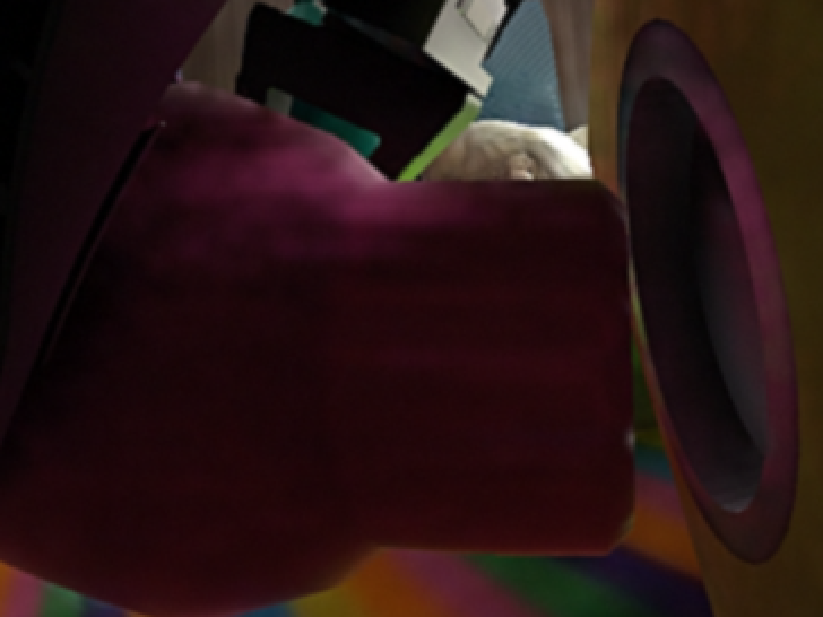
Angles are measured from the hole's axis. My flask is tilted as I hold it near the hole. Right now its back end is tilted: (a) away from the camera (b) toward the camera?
a
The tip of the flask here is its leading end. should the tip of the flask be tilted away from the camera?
yes
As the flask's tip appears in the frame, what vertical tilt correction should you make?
Tip tilted up
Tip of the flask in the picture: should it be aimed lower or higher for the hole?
higher
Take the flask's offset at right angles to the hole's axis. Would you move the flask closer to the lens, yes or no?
Yes
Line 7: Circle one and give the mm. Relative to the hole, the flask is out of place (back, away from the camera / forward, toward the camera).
Back, away from the camera, 16 mm
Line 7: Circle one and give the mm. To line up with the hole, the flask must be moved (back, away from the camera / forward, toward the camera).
Forward, toward the camera, 16 mm
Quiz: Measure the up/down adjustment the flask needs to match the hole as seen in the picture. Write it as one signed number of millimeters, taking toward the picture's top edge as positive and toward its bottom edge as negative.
+9 mm
